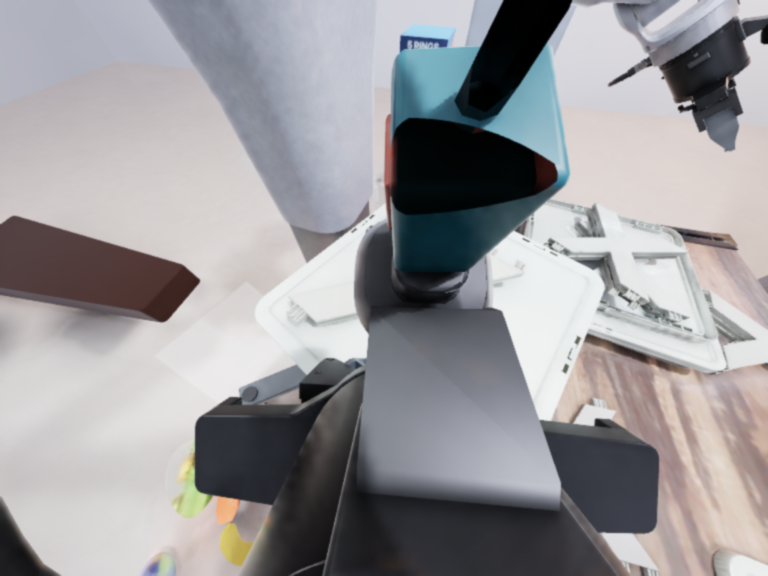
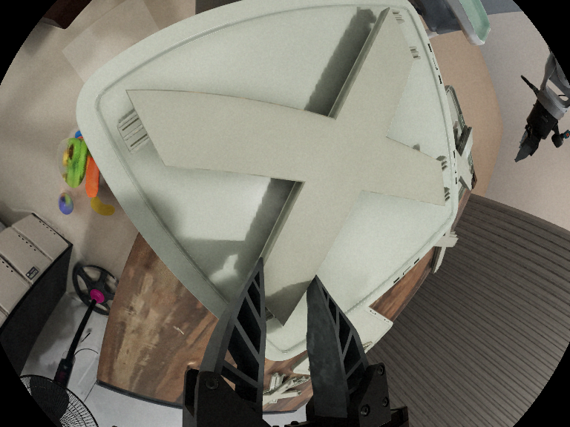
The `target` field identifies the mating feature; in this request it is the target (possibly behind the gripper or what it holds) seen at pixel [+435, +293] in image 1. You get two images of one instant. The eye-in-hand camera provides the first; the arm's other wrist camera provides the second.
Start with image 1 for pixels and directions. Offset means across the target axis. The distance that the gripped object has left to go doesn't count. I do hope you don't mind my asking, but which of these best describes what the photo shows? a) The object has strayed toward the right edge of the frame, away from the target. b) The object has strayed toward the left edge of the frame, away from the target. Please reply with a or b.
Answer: b
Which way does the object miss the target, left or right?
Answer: left
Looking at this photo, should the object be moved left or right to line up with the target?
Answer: It should be moved right.
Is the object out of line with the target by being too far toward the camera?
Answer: Yes
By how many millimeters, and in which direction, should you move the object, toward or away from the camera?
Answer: 9.4 mm away from the camera
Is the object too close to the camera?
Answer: Yes.
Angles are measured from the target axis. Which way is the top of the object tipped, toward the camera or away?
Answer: toward
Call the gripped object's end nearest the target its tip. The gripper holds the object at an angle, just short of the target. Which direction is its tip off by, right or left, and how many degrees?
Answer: Right, 2.7 degrees
